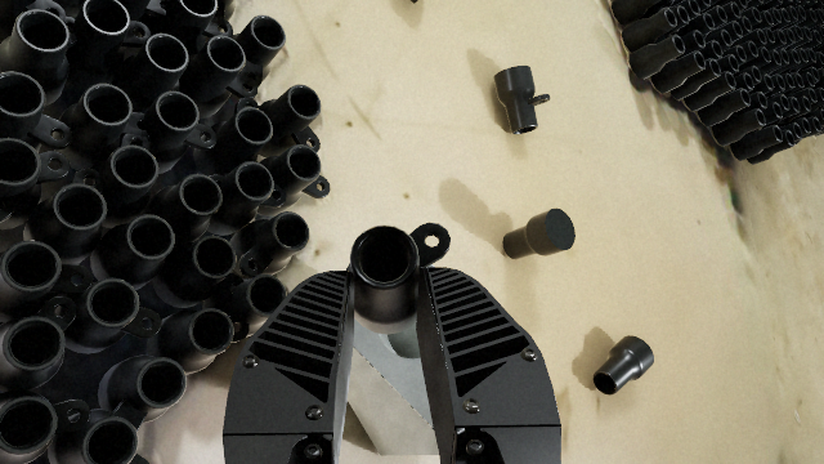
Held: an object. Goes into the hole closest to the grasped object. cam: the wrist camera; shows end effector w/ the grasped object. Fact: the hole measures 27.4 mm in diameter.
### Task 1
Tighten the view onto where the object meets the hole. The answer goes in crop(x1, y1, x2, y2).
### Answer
crop(300, 230, 490, 420)
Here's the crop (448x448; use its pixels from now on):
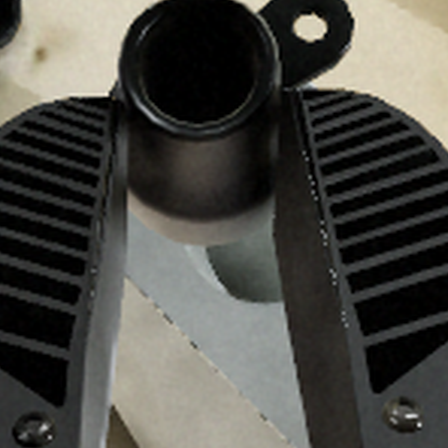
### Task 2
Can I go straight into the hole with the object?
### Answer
Not yet. Tilt the object's tail end 8 degrees left and 5 degrees down in the image, pivoting on its leading end. Move the object 3.1 mm right and 4.1 mm down in the image. Then guide it straight in.
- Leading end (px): (205, 152)
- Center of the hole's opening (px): (265, 217)
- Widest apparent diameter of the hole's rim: 172 px
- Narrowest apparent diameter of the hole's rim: 166 px
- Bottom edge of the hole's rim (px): (265, 304)
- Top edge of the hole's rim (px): (265, 133)
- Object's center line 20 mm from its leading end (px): (202, 113)
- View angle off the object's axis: 14 degrees
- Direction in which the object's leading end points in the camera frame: [-0.01, 0.34, 0.94]
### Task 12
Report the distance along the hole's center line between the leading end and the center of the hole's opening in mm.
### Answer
Can't tell exactly when looking along the axis: probably 22 to 48 mm. A side view would settle it.
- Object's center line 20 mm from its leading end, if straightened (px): (179, 126)
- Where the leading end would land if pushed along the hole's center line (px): (246, 192)
